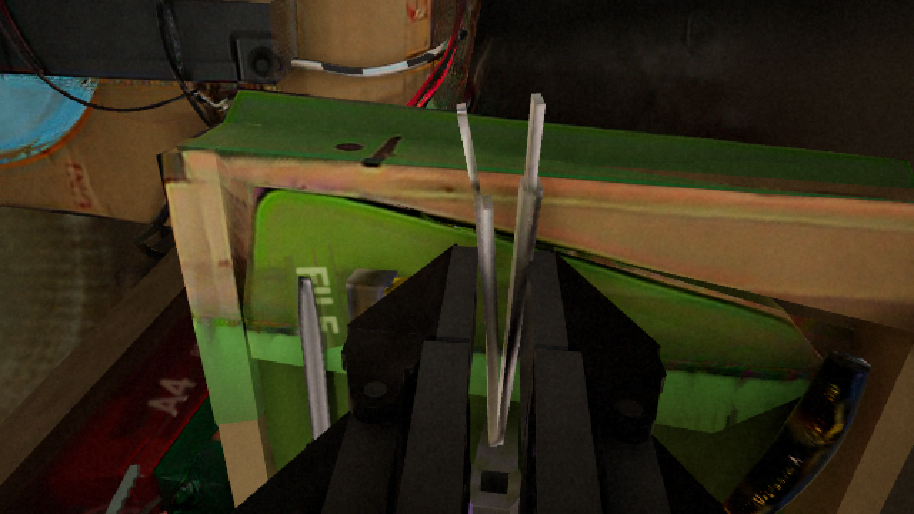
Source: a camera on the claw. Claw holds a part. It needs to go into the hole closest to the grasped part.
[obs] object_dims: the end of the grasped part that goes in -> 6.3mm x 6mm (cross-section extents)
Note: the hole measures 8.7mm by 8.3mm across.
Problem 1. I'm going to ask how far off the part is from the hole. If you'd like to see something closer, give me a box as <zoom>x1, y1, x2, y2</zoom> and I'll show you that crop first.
<zoom>430, 324, 620, 514</zoom>
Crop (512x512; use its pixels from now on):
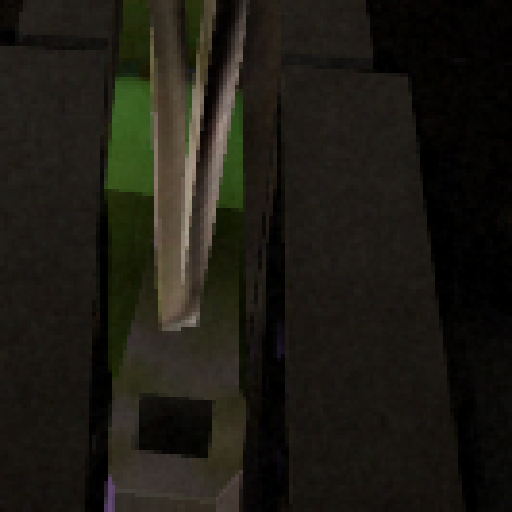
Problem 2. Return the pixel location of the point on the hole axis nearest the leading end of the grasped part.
[177, 296]
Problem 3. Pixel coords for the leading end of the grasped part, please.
[176, 307]
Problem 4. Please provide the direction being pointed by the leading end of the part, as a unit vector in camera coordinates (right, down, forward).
[0.00, 0.82, 0.57]
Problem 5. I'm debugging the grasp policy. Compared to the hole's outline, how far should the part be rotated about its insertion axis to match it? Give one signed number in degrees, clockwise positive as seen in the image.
10°
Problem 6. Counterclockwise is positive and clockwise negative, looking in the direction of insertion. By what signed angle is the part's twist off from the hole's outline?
+10°
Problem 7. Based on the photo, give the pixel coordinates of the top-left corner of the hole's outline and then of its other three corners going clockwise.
[139, 392], [214, 401], [208, 459], [130, 450]
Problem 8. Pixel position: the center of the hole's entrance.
[173, 425]
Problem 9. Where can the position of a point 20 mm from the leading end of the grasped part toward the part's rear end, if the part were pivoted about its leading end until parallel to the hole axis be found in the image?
[181, 157]
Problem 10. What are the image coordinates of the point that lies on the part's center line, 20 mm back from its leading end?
[182, 176]
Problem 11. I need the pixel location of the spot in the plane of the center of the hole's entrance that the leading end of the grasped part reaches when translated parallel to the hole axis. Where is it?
[171, 435]
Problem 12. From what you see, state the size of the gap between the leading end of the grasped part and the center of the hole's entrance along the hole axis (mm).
19.1 mm
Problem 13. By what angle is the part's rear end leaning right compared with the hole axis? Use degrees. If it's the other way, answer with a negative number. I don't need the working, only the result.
1
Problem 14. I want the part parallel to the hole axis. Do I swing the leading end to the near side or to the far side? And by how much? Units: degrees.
Near side, 8°
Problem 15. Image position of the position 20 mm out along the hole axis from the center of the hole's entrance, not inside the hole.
[177, 290]
